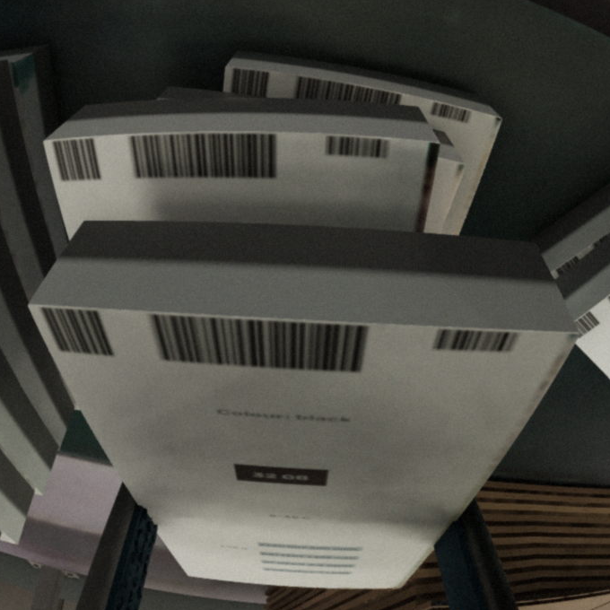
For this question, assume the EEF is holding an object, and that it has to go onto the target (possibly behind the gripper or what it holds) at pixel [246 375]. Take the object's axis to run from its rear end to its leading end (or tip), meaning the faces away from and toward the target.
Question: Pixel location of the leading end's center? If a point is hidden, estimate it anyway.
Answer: (299, 447)

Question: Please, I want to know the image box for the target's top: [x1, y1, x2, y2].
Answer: [40, 139, 443, 490]

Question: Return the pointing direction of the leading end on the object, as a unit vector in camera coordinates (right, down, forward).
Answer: [0.05, -0.68, 0.73]

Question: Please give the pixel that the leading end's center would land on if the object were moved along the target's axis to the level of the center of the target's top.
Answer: (301, 397)

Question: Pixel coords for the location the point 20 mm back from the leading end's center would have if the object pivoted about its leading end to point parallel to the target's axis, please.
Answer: (298, 508)

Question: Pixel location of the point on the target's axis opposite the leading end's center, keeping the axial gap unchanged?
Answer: (239, 426)

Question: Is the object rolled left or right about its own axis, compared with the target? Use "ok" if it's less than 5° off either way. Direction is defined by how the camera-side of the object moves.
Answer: ok

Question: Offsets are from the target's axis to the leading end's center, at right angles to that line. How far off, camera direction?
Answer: 9 mm too far from the camera.

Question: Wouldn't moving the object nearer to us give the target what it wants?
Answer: Yes

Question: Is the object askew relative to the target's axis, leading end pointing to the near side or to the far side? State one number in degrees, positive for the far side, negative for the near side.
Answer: -1

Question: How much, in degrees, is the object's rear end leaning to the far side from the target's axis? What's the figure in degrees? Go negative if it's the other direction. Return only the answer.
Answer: 1

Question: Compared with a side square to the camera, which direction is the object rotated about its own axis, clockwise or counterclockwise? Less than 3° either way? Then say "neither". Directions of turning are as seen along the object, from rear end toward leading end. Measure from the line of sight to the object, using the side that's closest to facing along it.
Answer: neither

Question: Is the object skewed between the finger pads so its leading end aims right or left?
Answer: Right
